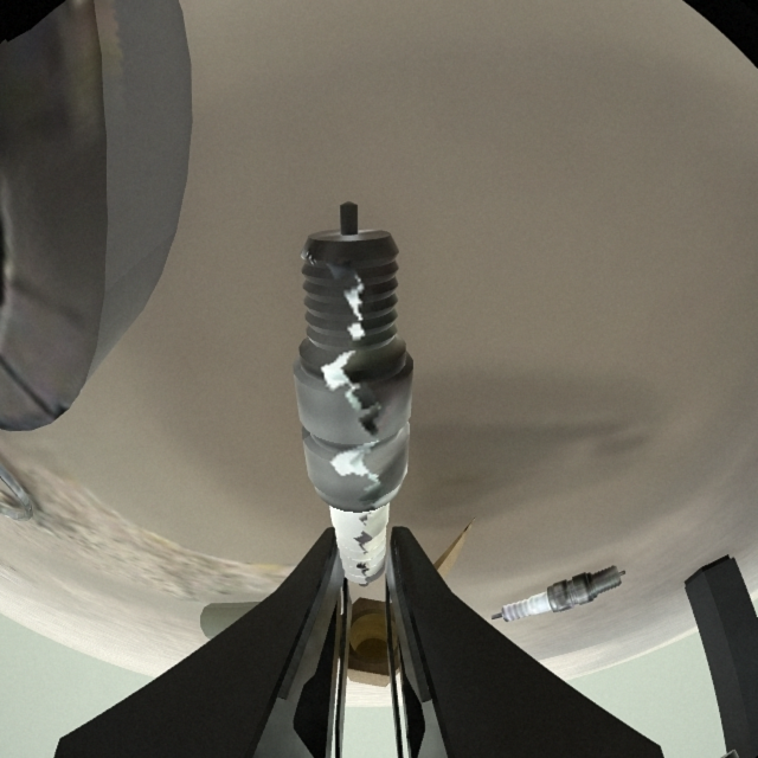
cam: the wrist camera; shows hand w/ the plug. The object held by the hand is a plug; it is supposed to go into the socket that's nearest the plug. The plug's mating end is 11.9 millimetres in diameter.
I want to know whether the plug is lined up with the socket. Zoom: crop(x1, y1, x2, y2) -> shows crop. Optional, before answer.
crop(250, 490, 480, 720)
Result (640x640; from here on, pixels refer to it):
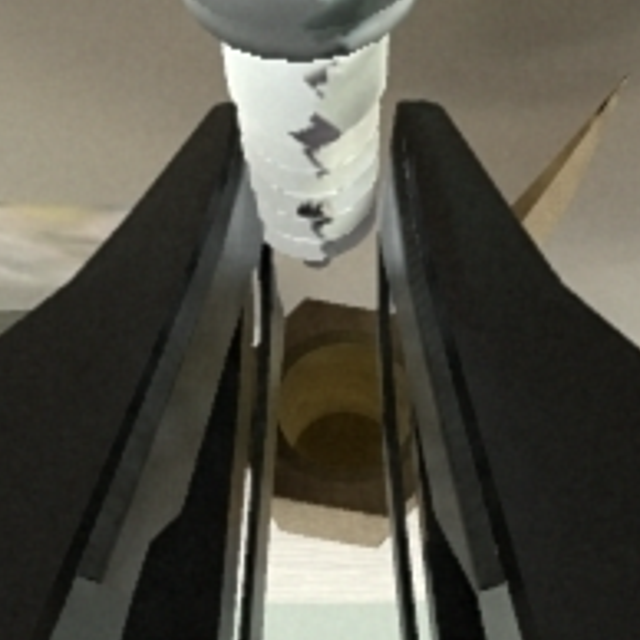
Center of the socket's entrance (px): (345, 405)
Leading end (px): (317, 255)
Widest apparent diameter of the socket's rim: 139 px
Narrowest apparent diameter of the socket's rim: 125 px
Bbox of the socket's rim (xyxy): [276, 343, 415, 469]
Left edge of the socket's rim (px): (275, 404)
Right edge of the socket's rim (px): (416, 405)
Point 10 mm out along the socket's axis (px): (346, 385)
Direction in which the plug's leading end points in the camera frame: [0.00, 0.86, 0.51]
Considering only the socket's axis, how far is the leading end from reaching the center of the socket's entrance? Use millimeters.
Can't tell exactly when looking along the axis: probably 9 to 21 mm. A look from the side would settle it.
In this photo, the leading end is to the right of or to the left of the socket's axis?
Left
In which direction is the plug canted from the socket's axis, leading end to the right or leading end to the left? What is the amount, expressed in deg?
1° right
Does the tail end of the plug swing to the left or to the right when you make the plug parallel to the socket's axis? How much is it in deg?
1° right
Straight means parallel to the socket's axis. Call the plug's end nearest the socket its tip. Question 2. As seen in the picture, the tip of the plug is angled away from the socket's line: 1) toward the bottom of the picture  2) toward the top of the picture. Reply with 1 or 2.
1
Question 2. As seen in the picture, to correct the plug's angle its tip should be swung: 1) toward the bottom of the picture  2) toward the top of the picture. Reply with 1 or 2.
2
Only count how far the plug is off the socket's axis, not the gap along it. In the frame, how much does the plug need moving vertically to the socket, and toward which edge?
11.9 mm, toward the bottom edge
